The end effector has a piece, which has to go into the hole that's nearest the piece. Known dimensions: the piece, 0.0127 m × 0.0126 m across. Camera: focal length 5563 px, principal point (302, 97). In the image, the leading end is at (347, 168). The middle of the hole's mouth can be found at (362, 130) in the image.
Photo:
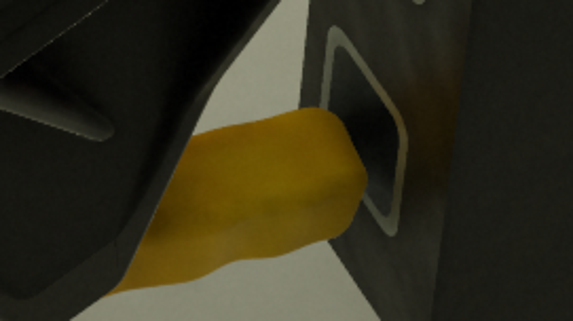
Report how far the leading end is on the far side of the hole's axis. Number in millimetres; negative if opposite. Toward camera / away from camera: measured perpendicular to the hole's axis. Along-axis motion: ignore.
2.6
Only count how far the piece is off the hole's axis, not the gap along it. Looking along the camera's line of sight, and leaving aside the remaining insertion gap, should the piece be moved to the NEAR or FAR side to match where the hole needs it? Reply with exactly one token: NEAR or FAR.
NEAR
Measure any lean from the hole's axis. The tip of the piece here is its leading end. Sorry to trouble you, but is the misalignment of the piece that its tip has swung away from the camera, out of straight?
Yes
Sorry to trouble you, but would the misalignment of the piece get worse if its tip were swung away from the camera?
Yes
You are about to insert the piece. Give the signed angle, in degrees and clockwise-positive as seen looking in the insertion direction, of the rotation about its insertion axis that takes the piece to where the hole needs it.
-11°
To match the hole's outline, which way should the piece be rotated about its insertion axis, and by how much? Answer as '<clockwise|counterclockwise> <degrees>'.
counterclockwise 11
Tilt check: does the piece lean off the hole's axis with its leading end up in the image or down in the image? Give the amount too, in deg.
Down, 3 deg
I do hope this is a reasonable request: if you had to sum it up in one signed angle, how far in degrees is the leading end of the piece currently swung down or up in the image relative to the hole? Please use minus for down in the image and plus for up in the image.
-3°
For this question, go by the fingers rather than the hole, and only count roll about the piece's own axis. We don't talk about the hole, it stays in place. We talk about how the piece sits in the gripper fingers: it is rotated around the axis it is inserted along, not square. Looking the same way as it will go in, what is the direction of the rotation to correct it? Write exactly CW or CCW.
CCW
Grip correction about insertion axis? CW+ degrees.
-6°
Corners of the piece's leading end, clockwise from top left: (339, 100), (378, 176), (354, 235), (315, 159)
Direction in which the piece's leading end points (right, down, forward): [0.89, -0.21, 0.41]
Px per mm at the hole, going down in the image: 9.1
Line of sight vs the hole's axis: 68 deg
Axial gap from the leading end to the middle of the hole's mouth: 2.1 mm
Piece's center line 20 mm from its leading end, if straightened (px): (183, 219)
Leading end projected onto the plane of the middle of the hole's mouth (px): (363, 162)
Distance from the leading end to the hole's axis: 4.3 mm
